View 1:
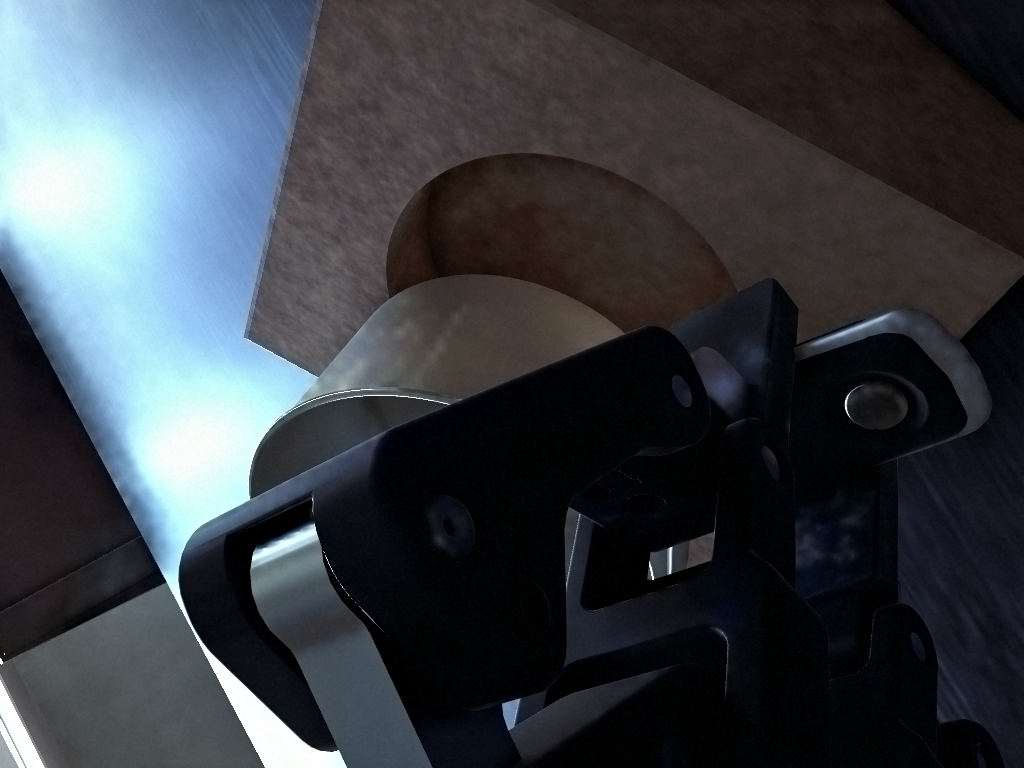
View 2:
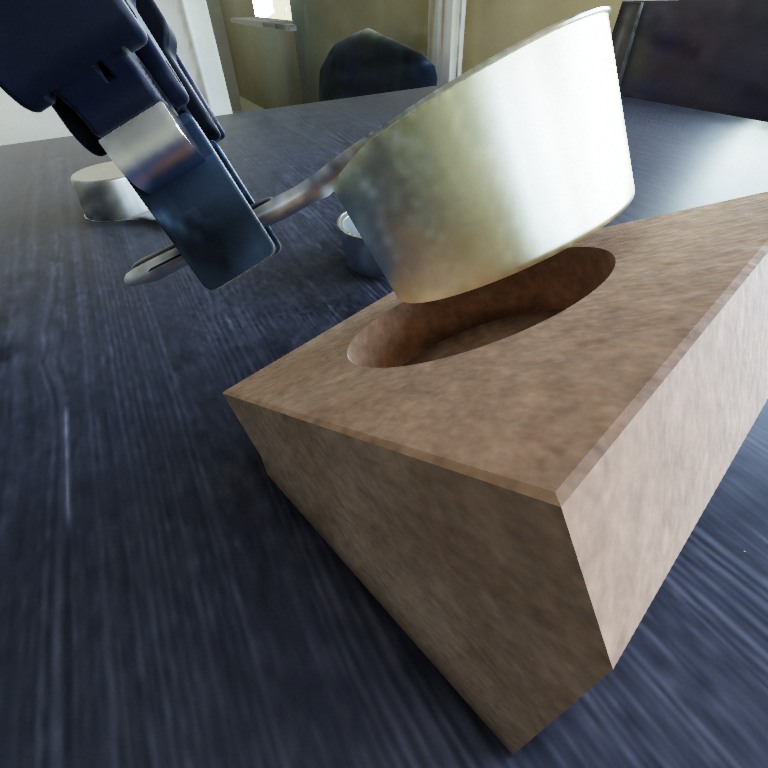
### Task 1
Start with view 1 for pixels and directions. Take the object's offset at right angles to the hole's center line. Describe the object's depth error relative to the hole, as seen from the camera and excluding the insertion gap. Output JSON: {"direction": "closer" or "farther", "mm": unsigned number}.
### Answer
{"direction": "farther", "mm": 24}
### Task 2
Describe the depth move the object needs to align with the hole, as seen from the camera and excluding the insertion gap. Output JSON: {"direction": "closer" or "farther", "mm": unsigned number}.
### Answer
{"direction": "closer", "mm": 24}
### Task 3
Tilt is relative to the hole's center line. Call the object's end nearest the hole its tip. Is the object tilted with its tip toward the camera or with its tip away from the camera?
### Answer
It's tilted 3° with its tip away from the camera.
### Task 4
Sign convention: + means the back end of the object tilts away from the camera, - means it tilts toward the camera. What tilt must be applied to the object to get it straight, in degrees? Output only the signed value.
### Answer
+3
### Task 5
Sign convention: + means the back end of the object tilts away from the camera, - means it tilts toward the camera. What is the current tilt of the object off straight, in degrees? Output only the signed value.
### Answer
-3
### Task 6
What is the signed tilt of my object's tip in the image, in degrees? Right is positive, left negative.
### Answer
-3°
